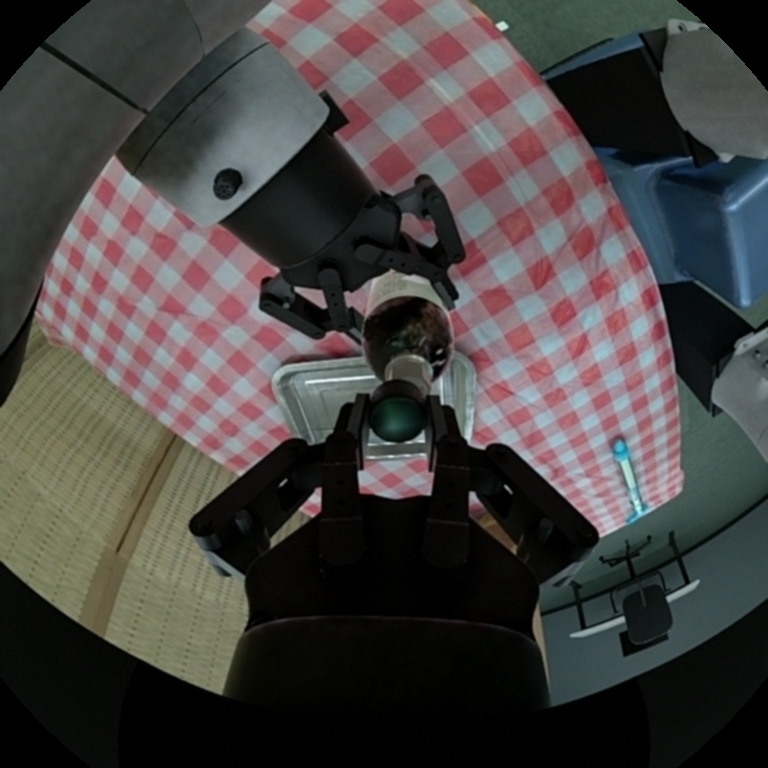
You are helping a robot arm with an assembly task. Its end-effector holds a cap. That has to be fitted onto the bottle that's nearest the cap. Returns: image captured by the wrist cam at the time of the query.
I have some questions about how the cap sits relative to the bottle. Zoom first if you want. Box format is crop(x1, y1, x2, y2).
crop(350, 340, 460, 450)
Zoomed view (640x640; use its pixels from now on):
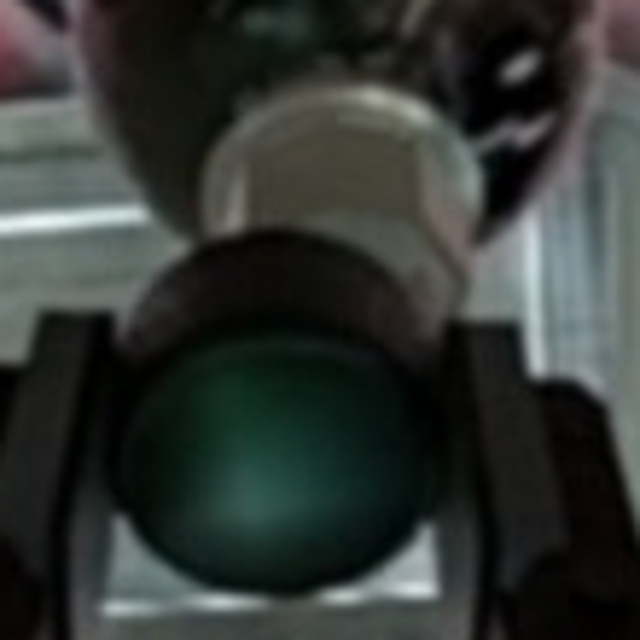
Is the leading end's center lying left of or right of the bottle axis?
Left
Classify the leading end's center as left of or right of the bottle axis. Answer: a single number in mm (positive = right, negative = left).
-6.4
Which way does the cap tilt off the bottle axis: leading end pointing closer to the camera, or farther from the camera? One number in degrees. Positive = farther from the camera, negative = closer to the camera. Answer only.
11
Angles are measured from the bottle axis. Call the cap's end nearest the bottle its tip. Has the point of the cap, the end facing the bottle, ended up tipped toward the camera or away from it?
Away from it
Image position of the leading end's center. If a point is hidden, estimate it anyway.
(279, 369)
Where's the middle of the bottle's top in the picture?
(346, 298)
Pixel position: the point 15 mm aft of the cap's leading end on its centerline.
(276, 458)
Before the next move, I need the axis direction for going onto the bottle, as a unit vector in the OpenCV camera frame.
[0.04, -0.62, 0.78]
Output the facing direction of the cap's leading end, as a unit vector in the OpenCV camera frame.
[0.05, -0.46, 0.89]
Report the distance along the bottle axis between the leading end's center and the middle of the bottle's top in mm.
10.5 mm
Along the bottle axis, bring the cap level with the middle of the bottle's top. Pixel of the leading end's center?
(279, 297)
